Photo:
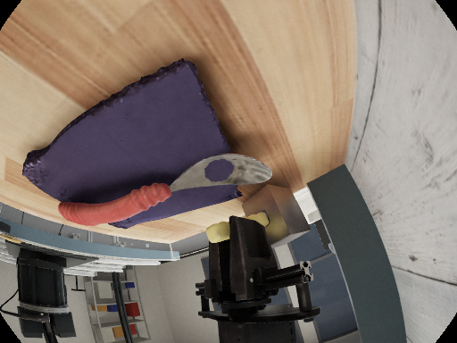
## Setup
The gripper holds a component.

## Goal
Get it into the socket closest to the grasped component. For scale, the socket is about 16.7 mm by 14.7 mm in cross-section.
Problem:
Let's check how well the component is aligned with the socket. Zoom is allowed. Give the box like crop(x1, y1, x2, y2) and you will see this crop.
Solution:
crop(200, 160, 300, 260)
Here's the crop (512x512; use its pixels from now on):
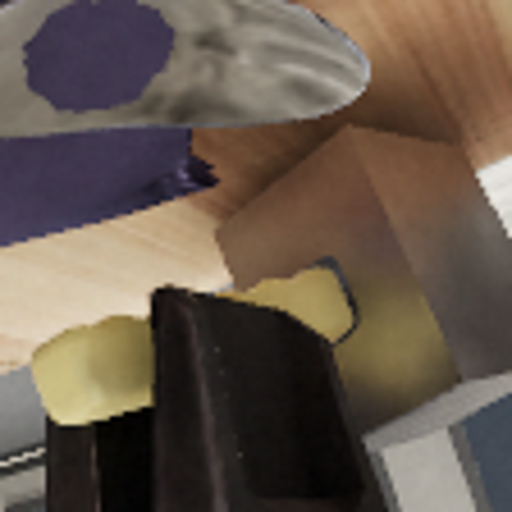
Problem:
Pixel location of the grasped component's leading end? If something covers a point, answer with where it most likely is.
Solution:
[319, 311]
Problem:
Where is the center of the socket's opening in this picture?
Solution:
[314, 311]
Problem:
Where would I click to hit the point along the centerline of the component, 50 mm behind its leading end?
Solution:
[85, 371]
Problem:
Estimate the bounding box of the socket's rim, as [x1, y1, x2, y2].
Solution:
[271, 256, 359, 364]
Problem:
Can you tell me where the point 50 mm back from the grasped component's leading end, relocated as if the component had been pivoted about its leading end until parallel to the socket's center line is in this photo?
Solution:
[77, 318]
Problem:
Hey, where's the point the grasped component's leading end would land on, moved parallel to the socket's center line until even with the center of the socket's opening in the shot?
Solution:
[326, 310]
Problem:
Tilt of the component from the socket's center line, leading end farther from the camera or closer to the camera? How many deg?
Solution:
farther, 1 degree
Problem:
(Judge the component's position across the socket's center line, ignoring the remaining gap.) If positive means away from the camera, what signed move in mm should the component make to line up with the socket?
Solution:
+2.4 mm
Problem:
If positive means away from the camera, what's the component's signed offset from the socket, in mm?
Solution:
-2.4 mm
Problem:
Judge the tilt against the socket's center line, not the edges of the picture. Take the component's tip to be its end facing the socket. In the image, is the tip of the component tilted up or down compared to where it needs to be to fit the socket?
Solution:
up
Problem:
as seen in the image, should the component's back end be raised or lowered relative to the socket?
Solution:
it should be raised.
